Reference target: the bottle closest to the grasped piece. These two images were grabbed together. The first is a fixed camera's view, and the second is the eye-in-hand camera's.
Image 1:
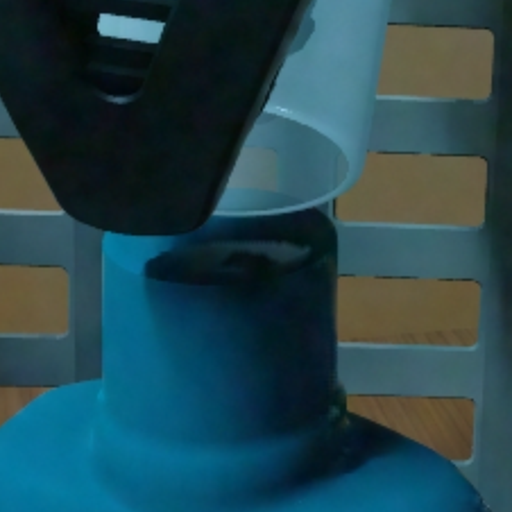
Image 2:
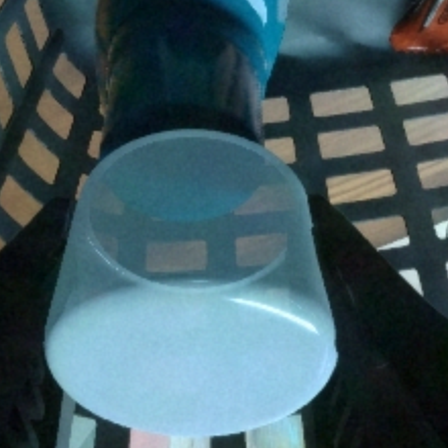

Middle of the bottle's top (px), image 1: (221,226)
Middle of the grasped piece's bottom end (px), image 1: (213,152)
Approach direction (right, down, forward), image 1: [-0.06, 0.96, 0.27]
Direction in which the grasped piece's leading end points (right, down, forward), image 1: [-0.17, 0.94, 0.28]
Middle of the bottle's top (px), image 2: (181,172)
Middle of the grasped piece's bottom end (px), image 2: (193,220)
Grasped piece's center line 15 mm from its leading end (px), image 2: (191,298)
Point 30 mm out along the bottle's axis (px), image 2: (174,341)
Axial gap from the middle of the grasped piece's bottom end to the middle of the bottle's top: 10 mm
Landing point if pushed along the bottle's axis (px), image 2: (194,174)
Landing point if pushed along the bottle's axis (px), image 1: (213,232)
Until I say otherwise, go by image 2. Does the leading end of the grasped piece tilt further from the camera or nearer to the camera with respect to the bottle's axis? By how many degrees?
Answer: 7 degrees further
